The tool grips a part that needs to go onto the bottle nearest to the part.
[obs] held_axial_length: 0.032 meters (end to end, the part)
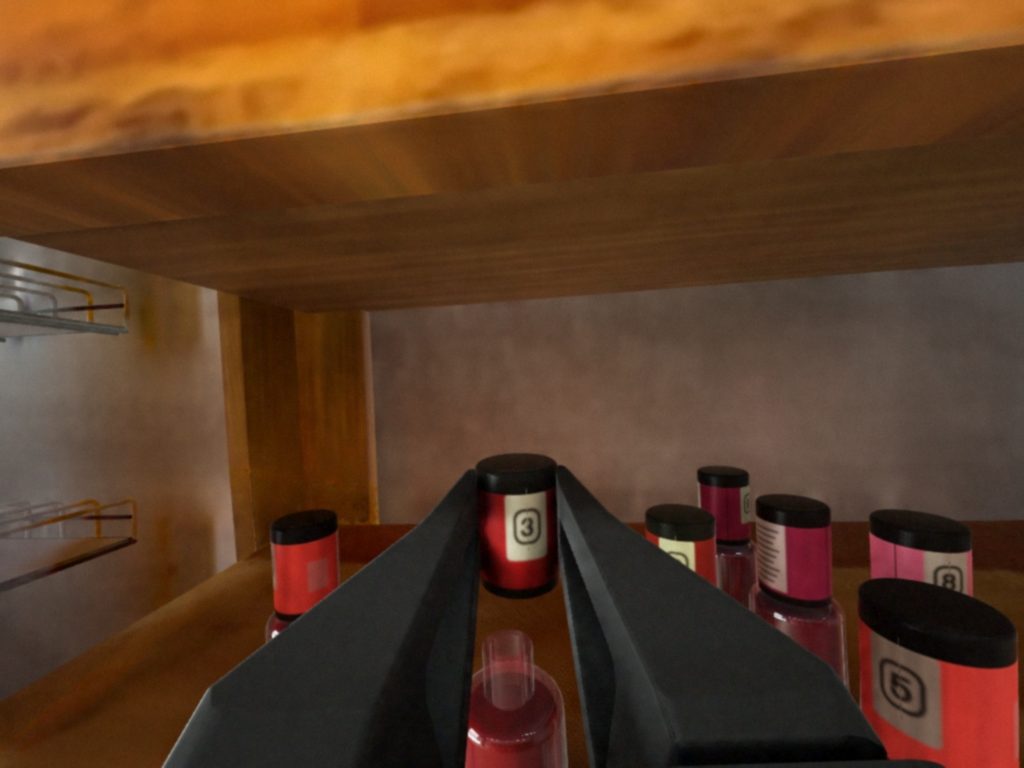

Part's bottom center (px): (520,576)
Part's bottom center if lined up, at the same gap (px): (504,589)
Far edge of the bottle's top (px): (507,629)
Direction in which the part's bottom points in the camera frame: [0.03, 1.00, 0.06]
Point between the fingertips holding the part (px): (516,485)
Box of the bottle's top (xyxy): [481, 629, 532, 662]
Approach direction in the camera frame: [0.04, 1.00, 0.01]
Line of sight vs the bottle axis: 57°
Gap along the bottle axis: 1.44 cm
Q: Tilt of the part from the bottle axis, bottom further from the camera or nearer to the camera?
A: Further
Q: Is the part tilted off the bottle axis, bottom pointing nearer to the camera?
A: No
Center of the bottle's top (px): (507,644)
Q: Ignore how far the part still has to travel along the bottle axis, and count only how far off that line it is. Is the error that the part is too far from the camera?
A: Yes
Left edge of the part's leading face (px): (480,577)
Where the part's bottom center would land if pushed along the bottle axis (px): (522,628)
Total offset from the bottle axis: 0.79 cm
